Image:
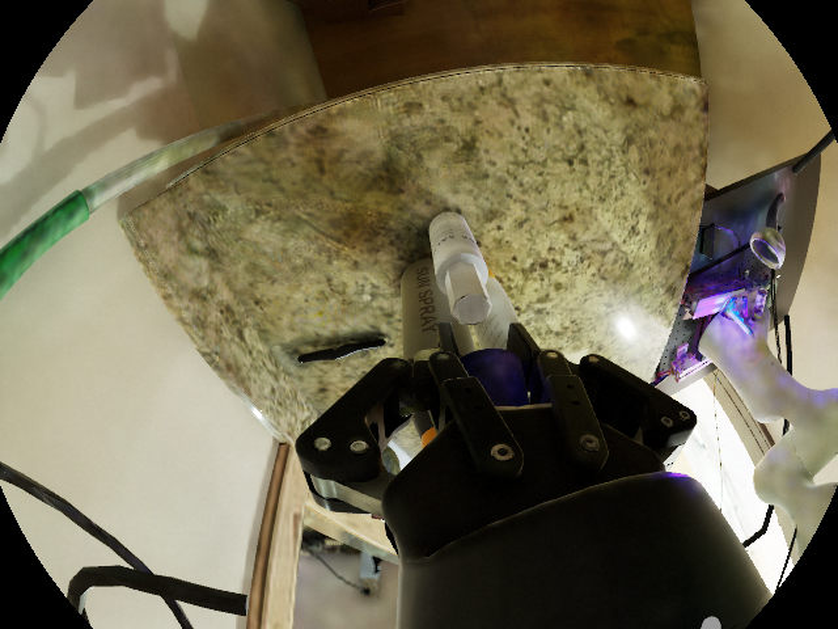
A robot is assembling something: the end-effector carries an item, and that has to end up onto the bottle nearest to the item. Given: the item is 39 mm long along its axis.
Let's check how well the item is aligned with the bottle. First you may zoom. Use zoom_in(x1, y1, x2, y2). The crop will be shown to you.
zoom_in(390, 290, 560, 460)
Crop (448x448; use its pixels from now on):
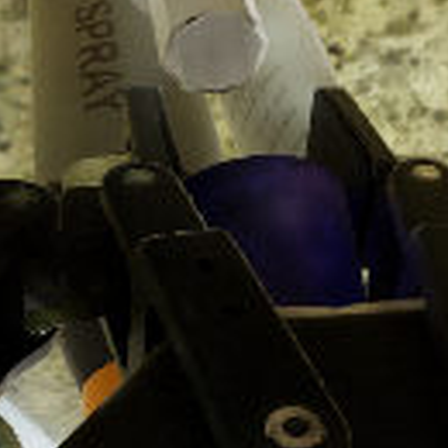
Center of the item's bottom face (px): (253,213)
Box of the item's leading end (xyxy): [160, 153, 344, 264]
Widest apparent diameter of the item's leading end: 186 px
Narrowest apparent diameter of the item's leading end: 108 px
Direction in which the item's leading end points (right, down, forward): [0.02, -0.68, 0.73]
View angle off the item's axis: 54°
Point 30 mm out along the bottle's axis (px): (241,149)
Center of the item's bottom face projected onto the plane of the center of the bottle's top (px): (220,87)
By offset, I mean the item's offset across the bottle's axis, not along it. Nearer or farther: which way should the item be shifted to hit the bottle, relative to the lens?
Nearer
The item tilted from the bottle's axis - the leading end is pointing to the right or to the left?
Right
